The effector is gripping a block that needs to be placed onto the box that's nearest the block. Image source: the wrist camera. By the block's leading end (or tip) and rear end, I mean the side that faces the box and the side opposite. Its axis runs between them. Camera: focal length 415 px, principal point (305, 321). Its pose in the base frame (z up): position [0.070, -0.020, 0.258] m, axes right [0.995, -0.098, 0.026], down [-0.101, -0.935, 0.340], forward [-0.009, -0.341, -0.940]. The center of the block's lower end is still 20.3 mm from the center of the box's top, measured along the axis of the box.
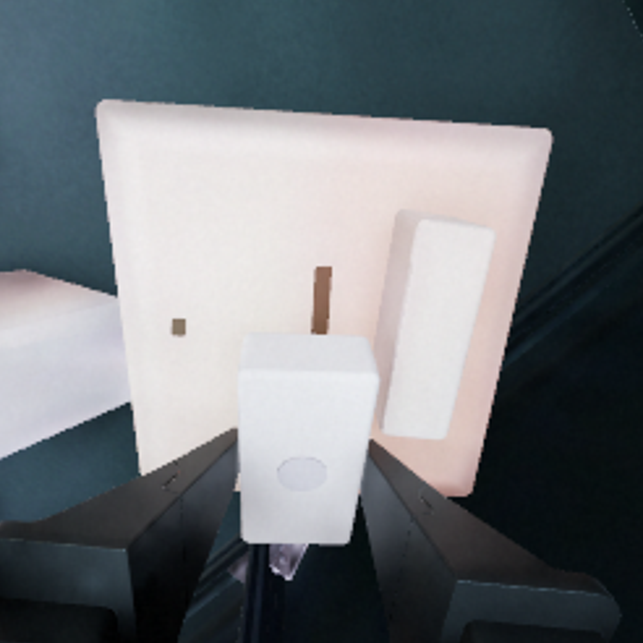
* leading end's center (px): (300, 423)
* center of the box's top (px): (316, 334)
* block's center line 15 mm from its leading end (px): (301, 455)
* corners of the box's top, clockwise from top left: (93, 98), (558, 124), (471, 497), (137, 491)
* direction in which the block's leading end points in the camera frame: [-0.03, -0.50, 0.86]
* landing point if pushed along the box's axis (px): (300, 395)
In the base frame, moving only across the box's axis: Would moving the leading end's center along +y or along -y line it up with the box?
+y
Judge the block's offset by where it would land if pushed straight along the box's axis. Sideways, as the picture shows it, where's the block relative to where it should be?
Too far left
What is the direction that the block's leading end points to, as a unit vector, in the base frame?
[0.02, 0.18, -0.98]
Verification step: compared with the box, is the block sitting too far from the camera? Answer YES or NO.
YES
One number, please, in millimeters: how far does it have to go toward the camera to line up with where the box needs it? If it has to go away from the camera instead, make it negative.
+26 mm
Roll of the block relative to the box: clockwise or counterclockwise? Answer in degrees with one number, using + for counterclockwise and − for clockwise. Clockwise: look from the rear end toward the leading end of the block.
0
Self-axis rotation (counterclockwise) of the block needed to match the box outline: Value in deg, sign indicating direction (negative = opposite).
0
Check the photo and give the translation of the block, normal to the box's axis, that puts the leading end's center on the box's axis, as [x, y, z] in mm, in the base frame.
[9.2, 26.0, 0.0]
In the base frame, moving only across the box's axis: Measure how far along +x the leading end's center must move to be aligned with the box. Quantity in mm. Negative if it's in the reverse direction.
9
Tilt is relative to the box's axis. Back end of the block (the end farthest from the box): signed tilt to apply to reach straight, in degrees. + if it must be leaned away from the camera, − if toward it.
-10°
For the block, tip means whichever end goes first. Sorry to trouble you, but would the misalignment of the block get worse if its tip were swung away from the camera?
No
